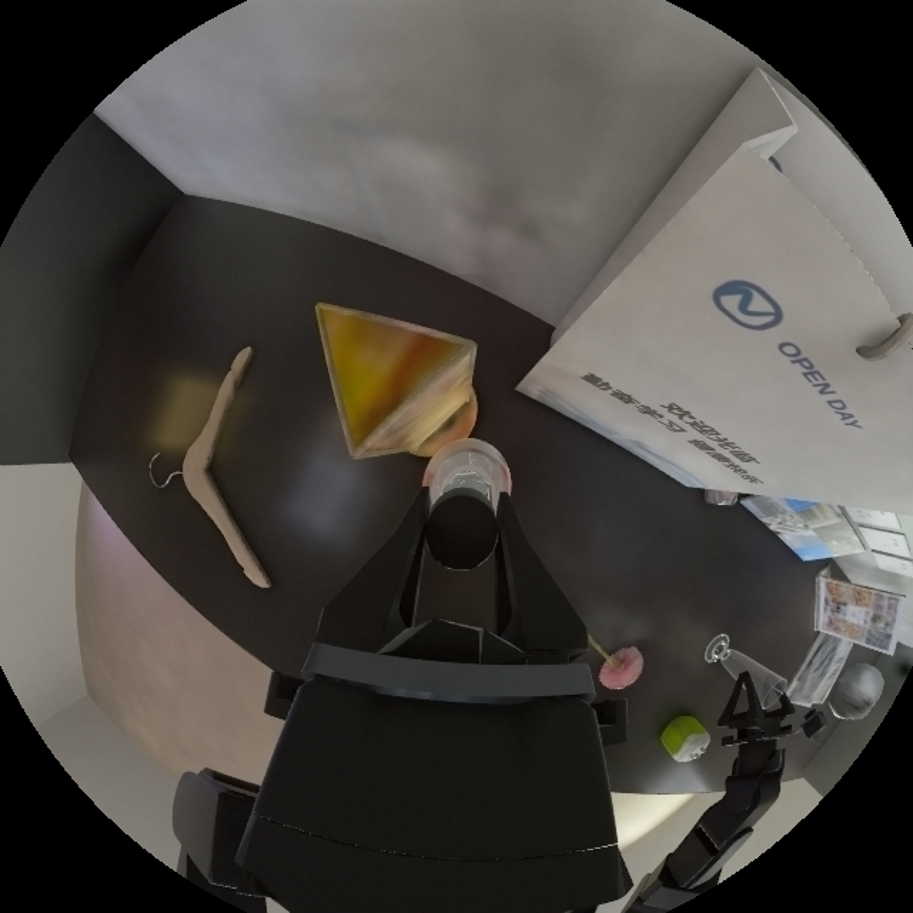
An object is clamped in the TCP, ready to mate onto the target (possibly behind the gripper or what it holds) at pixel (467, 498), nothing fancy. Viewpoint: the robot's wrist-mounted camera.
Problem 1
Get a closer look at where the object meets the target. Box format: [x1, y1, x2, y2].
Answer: [380, 410, 530, 560]
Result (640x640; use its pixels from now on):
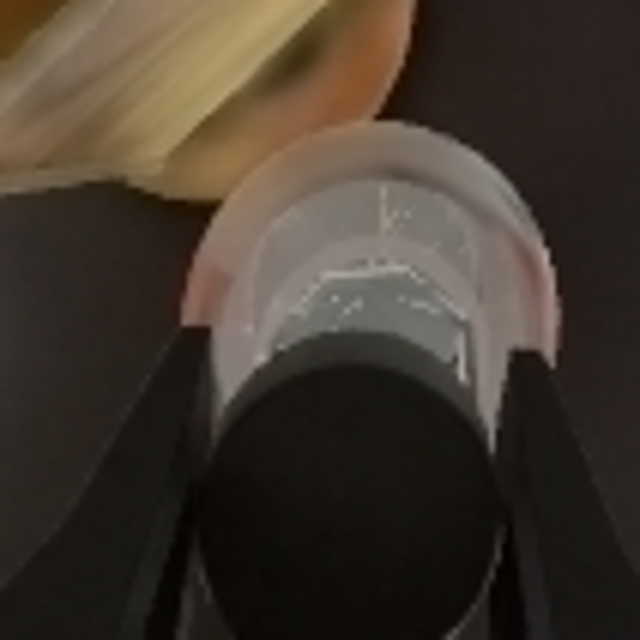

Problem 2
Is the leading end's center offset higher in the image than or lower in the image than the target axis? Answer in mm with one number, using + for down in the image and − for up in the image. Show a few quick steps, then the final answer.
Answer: Leading end at [349, 483], target at [374, 377]
Gap along the axis ≈ 30.8 mm
Pushed straight on, it lands at [350, 432]
Its miss has a component of 54.1 px down in the image
Scale that way ≈ 7.91 px/mm
Offset = 54.1 / 7.91 = 6.8 mm
Final answer: 6.8

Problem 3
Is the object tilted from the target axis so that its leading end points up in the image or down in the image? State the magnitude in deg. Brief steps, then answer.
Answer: Leading end at [349, 483]
10 mm back along its center line: [348, 513]
If it were straight, that would be at [349, 504]
The difference has a component of 8.9 px down in the image
At about 9.94 px/mm, that's 8.9 / 9.94 = 0.9 mm
Its back end leans asin(0.9 / 10) = 5° that way, so its leading end points up in the image
Final answer: Up, 5°

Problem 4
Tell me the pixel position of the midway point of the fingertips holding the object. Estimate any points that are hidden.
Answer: [358, 369]

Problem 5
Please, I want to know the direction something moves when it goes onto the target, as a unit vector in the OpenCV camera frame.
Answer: [0.02, -0.02, 1.00]

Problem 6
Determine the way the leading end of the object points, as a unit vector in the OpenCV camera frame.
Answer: [0.03, -0.11, 0.99]

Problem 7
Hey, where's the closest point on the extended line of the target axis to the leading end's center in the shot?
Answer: [377, 419]
